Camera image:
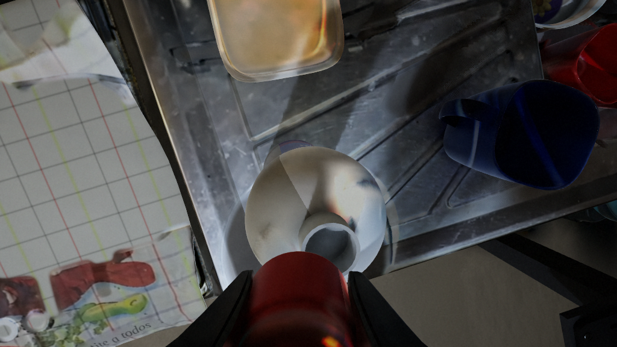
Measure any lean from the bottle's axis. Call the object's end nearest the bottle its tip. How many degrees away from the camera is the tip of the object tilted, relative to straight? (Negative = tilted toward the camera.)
-3°
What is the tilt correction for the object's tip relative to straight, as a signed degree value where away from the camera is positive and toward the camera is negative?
+3°
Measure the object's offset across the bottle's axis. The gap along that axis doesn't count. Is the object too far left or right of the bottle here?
left
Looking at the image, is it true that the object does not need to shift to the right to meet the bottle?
No
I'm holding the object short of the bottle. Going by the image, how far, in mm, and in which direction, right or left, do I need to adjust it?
14 mm, right
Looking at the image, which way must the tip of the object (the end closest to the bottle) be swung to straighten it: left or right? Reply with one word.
left
